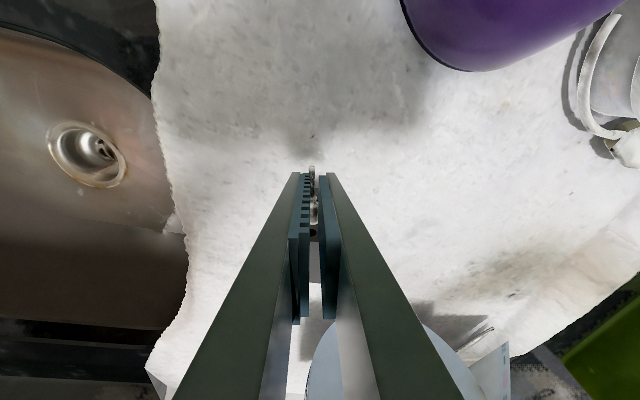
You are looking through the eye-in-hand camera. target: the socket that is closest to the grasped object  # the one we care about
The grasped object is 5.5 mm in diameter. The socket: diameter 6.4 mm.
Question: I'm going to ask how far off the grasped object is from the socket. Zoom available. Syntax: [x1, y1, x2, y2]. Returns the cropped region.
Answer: [240, 150, 370, 280]
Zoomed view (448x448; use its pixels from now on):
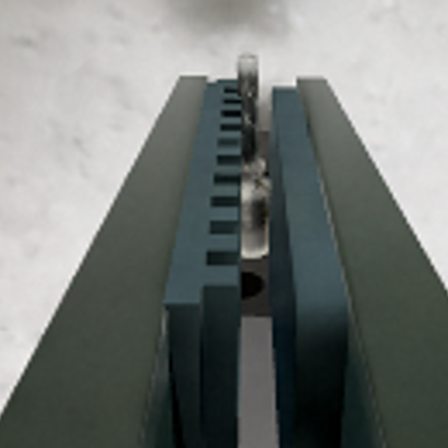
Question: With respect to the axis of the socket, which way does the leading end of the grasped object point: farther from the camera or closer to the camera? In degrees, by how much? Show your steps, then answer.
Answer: If it were straight, the grasped object would be seen about 57° from end-on
It's seen about 46° from end-on
Its tail end leans 57 - 46 = 11° closer to the camera, so its leading end points farther from the camera
Answer: farther, 11°
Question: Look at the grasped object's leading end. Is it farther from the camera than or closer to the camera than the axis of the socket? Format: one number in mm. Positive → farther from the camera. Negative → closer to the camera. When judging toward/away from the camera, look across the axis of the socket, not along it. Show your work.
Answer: Leading end at (251, 246), socket at (241, 284)
Gap along the axis ≈ 10.9 mm
Pushed straight in, it lands at (255, 315)
Its miss has a component of 31.3 px closer to the camera
Scale that way ≈ 4.47 px/mm
Offset = 31.3 / 4.47 = 7.0 mm
Answer: -7.0
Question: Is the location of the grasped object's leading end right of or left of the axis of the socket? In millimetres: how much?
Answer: right, 1.6 mm
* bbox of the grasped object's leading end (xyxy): [229, 231, 273, 262]
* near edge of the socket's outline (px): (242, 298)
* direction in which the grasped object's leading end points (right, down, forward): [0.00, 0.79, 0.61]
